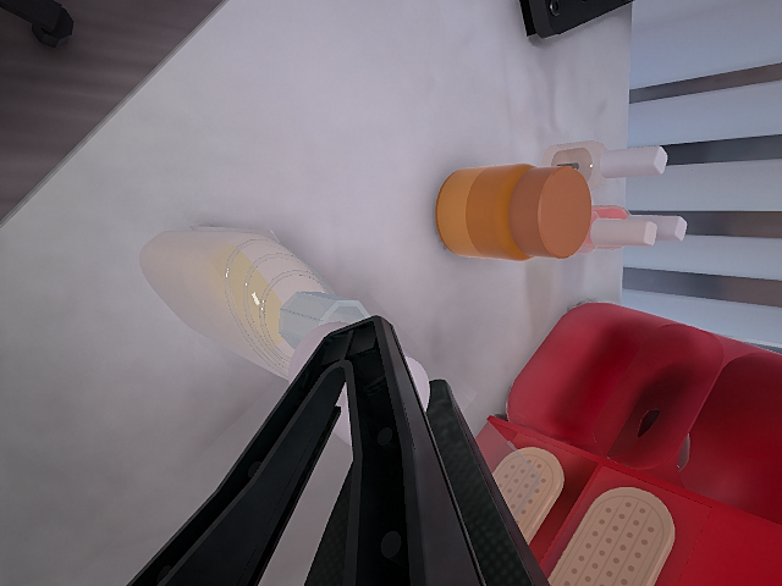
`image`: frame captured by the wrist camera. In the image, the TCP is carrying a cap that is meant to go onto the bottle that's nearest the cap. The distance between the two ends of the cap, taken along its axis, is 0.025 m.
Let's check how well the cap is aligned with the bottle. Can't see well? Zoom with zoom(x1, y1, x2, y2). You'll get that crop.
zoom(190, 270, 400, 480)
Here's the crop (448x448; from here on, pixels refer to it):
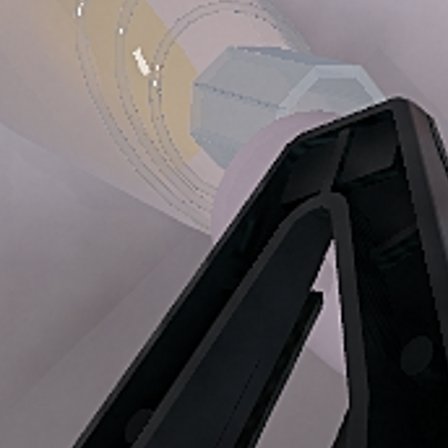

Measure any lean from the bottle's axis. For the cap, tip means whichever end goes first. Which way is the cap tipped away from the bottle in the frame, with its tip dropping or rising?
rising

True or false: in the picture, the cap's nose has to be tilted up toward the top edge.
False

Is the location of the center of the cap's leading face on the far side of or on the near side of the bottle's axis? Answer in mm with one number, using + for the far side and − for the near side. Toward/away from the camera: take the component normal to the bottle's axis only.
-5.5

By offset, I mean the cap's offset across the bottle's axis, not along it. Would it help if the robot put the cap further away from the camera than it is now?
Yes
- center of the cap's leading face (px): x=302, y=207
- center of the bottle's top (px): x=333, y=133
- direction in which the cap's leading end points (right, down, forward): [-0.58, -0.20, 0.79]
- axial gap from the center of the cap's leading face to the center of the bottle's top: 7.1 mm
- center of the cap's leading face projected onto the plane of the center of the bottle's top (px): x=268, y=192
